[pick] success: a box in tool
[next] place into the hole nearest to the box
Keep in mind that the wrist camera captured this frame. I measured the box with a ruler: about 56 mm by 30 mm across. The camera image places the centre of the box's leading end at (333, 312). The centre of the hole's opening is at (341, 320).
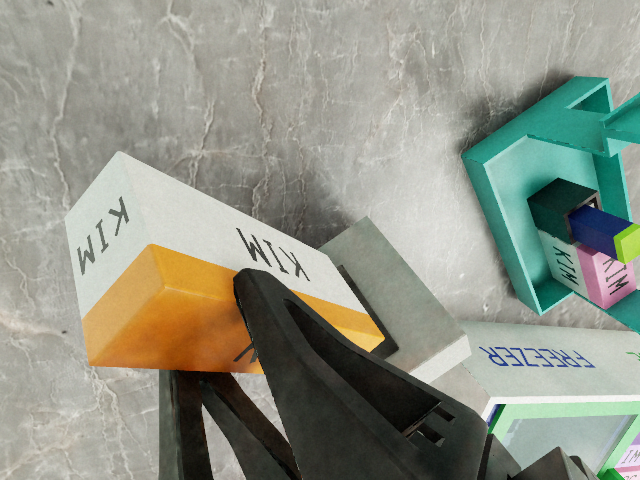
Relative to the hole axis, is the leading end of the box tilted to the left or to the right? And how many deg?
Right, 12 degrees
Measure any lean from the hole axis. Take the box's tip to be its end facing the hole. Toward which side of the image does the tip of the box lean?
Right
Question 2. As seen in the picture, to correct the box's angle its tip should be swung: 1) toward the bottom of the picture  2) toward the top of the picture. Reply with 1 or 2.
1
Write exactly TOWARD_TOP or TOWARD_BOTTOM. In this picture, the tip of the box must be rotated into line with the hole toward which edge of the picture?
TOWARD_BOTTOM
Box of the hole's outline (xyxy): [292, 263, 400, 389]
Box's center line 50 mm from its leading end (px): (270, 294)
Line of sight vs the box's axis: 32 degrees
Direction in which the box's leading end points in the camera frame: [0.54, 0.29, 0.79]
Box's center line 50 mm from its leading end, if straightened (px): (291, 267)
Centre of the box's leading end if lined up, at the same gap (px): (333, 312)
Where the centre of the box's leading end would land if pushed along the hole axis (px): (340, 321)
